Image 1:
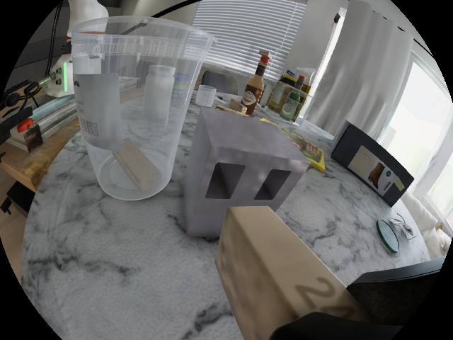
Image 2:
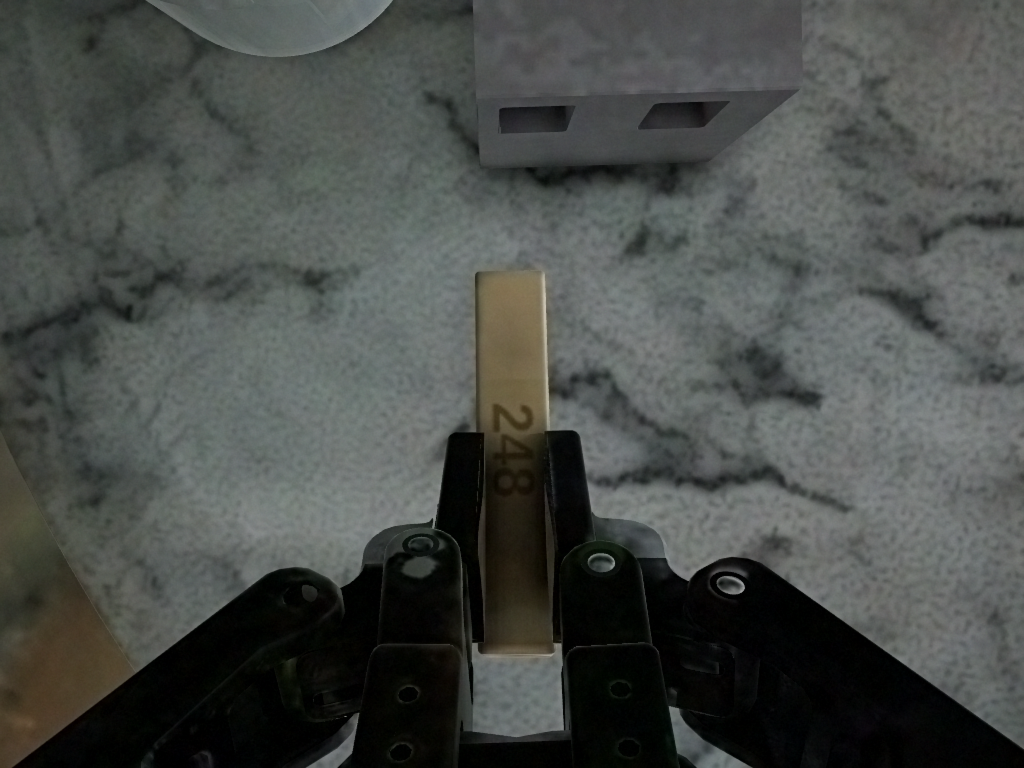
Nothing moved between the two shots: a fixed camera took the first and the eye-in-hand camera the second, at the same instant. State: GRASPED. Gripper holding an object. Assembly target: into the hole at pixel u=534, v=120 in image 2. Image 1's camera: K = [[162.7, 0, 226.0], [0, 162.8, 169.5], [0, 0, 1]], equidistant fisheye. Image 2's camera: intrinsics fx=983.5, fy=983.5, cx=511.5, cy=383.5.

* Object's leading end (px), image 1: (239, 236)
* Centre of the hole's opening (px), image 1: (224, 182)
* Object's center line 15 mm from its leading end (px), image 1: (258, 270)
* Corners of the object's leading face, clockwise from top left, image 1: (226, 204), (268, 204), (248, 257), (213, 261)
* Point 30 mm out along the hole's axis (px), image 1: (238, 230)
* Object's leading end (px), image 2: (510, 292)
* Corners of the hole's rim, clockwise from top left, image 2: (499, 107), (576, 105), (565, 131), (498, 133)
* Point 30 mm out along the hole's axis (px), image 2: (539, 254)
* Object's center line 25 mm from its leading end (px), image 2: (511, 404)
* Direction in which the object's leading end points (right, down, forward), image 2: [-0.01, -0.96, 0.30]
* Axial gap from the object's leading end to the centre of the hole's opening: 39.0 mm
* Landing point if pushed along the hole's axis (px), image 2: (504, 108)
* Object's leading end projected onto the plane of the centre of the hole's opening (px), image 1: (217, 164)
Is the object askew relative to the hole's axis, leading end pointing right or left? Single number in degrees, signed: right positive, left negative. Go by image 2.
1
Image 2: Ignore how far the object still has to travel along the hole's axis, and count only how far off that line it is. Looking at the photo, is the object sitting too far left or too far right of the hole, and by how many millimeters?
Too far left, 6.5 mm
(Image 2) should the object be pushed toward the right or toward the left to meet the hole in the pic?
toward the right
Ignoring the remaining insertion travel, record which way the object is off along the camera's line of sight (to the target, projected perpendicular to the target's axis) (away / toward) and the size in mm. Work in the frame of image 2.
Toward, 12.3 mm
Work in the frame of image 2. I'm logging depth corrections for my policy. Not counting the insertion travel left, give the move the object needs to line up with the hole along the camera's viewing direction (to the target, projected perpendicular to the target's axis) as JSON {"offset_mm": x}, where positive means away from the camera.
{"offset_mm": 12.3}
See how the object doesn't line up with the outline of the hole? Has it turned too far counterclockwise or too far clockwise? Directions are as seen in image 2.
counterclockwise
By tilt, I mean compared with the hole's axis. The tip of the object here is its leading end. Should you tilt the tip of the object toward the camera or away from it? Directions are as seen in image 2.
toward
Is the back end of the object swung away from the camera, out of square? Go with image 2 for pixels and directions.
No
